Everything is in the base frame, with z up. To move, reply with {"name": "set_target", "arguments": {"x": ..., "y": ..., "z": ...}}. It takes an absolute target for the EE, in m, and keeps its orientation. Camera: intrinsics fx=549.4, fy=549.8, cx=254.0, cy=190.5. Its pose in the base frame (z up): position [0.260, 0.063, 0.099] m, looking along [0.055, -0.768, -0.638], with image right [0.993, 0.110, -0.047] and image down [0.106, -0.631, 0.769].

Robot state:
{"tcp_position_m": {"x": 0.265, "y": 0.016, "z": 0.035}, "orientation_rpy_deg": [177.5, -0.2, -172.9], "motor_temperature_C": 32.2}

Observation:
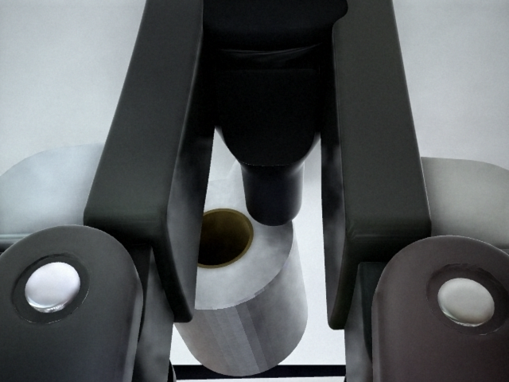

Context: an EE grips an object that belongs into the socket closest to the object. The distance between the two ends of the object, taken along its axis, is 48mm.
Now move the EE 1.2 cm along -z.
{"name": "set_target", "arguments": {"x": 0.265, "y": 0.016, "z": 0.023}}
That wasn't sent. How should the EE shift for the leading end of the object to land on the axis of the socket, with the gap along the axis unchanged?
{"name": "set_target", "arguments": {"x": 0.254, "y": 0.013, "z": 0.040}}
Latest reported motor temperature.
32.2 C
